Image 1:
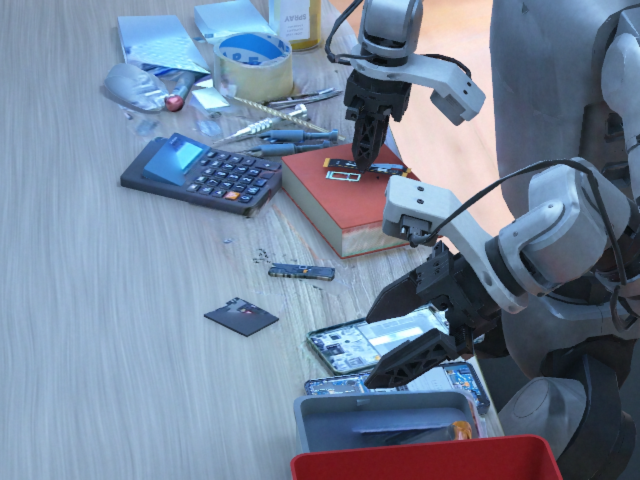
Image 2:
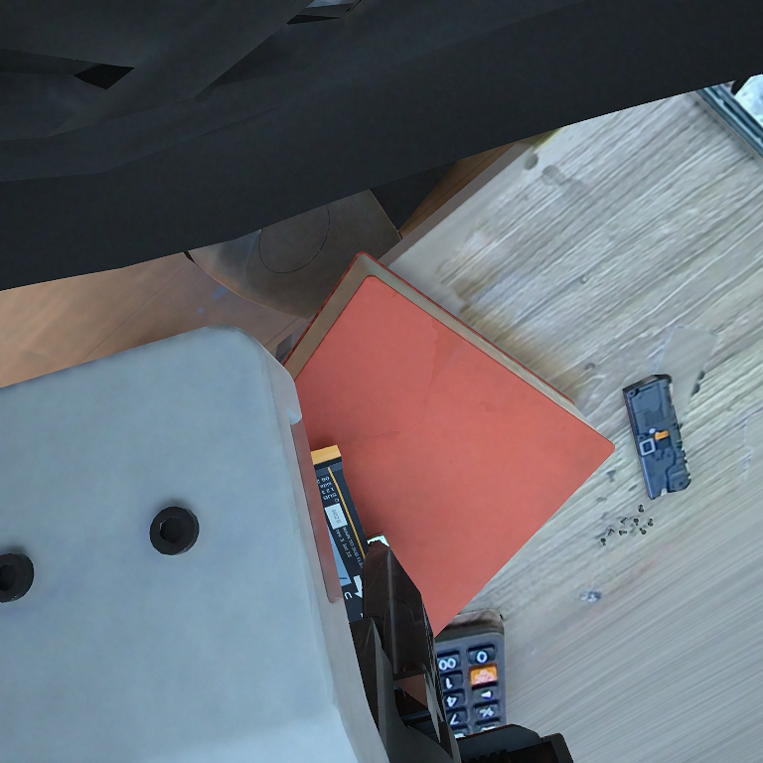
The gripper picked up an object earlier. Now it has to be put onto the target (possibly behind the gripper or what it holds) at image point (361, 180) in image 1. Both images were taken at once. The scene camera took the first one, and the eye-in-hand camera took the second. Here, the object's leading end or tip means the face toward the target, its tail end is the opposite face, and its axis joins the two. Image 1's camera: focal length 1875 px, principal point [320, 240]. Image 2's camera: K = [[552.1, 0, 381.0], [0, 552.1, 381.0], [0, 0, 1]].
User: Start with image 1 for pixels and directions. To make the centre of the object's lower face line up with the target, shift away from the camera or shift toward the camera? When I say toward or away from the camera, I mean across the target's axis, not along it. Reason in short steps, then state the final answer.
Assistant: Image 1: leading end at [366, 168], target at [361, 180]
Image 2: leading end at [346, 549], target at [371, 530]
Let g be the gap along the axis, d the offset away from image 1's camera, and s the offset to the right in image 1
s ≈ 5.1 mm
In image 1 it looks 12.6 mm out along the axis: 0.87 g + 0.49 d = 12.6
In image 2 it looks -10.1 mm across the axis (right is positive): -0.92 d - 0.39 s = -10.1
Solving: g = 9.5 mm, d = 8.8 mm
So: toward
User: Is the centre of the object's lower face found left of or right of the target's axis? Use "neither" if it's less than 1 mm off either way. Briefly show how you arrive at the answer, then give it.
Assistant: Leading end at [366, 168], target at [361, 180]
Gap along the axis ≈ 9.4 mm
Pushed straight on, it lands at [366, 176]
Its miss has a component of 4.9 px right
Scale that way ≈ 0.95 px/mm
Offset = 4.9 / 0.95 = 5.2 mm
So: right
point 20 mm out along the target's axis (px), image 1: [361, 164]
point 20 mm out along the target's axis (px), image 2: [377, 568]
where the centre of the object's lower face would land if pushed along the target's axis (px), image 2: [345, 532]
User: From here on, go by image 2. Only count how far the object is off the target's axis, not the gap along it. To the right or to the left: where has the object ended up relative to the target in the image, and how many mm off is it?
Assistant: To the left, 10.2 mm
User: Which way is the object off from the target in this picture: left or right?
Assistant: left
